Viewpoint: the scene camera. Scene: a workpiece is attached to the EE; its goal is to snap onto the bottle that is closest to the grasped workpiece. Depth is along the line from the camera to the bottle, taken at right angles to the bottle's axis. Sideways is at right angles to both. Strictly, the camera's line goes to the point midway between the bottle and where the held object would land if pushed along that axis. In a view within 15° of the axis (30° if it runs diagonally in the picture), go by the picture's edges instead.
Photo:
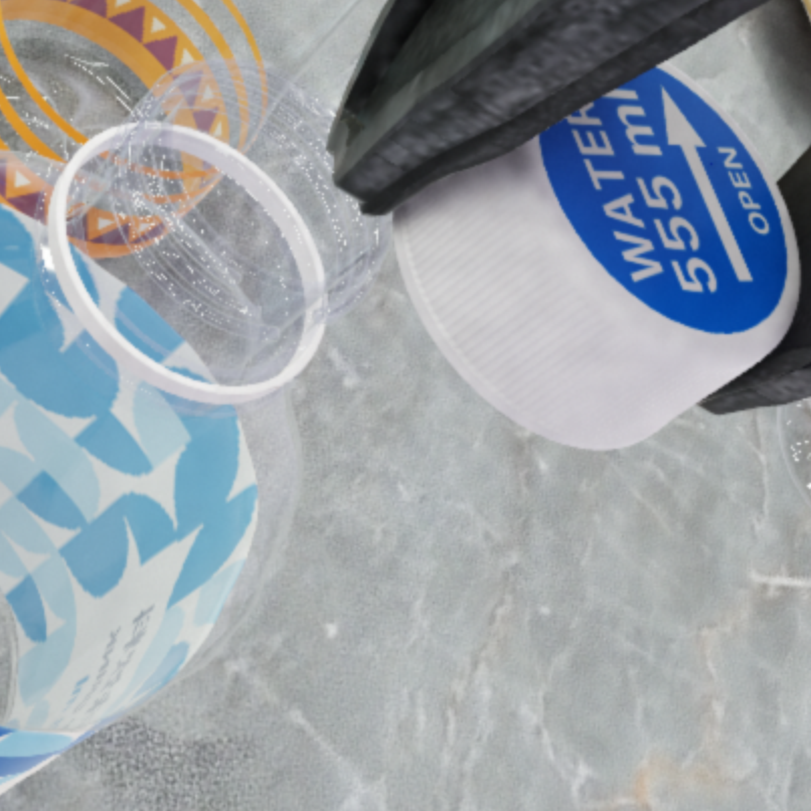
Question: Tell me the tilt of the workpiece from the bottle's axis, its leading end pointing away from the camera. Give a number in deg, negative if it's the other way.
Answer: 0

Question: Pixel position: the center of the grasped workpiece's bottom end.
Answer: (543, 282)

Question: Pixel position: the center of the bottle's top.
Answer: (278, 177)

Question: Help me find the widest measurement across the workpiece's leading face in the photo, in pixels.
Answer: 369

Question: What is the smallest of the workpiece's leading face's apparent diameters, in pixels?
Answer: 232

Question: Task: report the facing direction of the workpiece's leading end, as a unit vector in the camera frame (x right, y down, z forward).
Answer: [-0.52, 0.42, 0.74]

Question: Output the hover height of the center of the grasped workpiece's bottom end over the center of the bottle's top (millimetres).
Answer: 16.9

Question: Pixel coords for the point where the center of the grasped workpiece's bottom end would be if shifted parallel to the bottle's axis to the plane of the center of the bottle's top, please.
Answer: (422, 374)

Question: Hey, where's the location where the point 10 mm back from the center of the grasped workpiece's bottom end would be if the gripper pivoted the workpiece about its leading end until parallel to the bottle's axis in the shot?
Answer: (626, 221)

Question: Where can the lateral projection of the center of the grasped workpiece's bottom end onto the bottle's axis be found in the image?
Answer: (387, 69)
